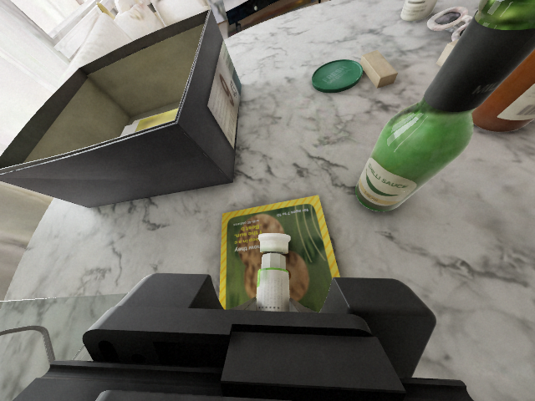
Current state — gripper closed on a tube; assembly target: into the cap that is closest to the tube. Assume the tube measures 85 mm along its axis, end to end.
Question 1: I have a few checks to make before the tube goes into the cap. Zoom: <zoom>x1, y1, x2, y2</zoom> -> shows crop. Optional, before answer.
<zoom>240, 230, 340, 330</zoom>
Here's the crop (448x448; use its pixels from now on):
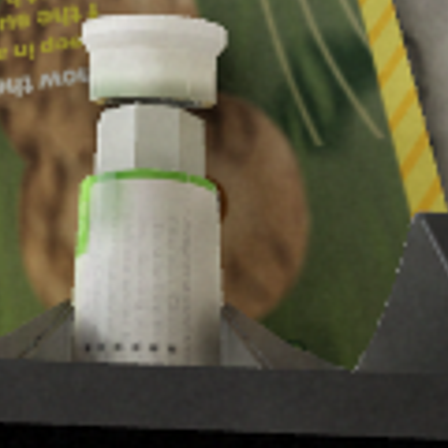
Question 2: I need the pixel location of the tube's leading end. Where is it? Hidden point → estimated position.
(149, 122)
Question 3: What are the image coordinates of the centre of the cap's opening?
(151, 102)
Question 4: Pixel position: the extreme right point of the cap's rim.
(207, 105)
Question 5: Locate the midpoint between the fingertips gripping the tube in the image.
(141, 322)
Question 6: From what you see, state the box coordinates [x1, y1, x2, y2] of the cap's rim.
[96, 97, 205, 107]
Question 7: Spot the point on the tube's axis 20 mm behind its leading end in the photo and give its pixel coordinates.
(148, 220)
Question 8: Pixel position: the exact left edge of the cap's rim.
(96, 100)
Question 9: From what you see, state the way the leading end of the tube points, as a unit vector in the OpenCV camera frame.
[0.04, -0.78, 0.62]
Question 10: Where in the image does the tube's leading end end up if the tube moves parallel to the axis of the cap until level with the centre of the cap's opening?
(150, 101)
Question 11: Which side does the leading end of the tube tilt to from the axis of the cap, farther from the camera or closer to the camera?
Farther
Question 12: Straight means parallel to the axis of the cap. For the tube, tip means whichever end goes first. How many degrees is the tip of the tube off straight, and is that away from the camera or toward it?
16°, away from the camera
